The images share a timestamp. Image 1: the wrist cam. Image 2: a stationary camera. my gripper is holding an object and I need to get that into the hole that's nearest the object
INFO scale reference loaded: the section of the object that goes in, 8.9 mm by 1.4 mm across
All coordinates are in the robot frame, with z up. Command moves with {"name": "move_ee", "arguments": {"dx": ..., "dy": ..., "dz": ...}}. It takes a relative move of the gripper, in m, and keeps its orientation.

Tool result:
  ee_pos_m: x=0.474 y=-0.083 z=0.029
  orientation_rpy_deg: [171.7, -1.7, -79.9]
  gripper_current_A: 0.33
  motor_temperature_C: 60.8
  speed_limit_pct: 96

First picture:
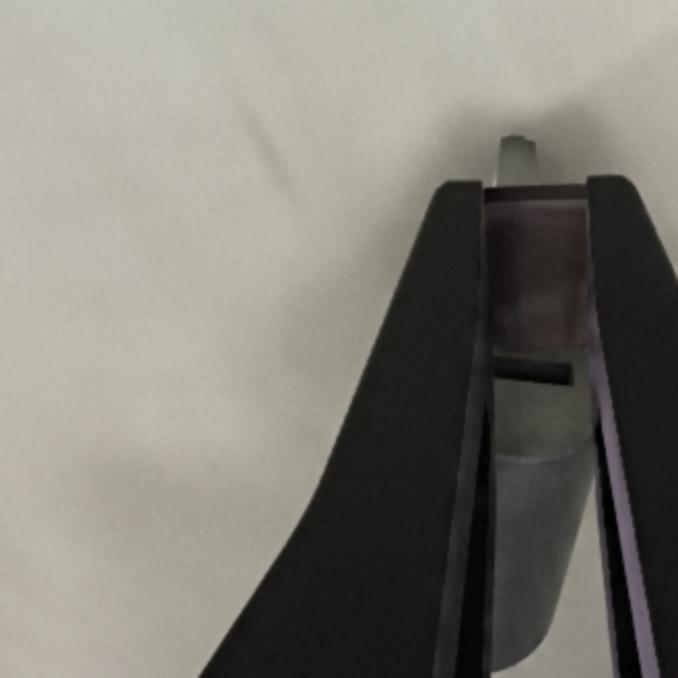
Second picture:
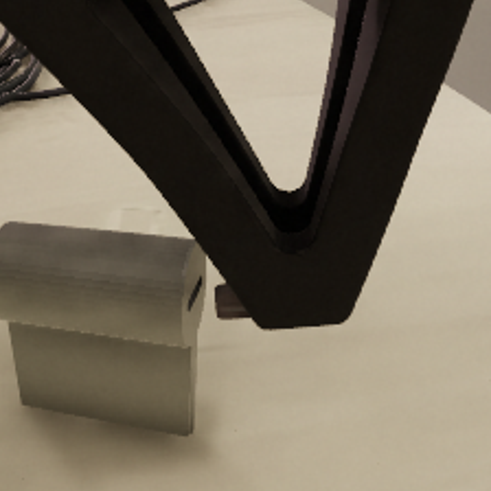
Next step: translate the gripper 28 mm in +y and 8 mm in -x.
{"name": "move_ee", "arguments": {"dx": -0.008, "dy": 0.028, "dz": 0.000}}
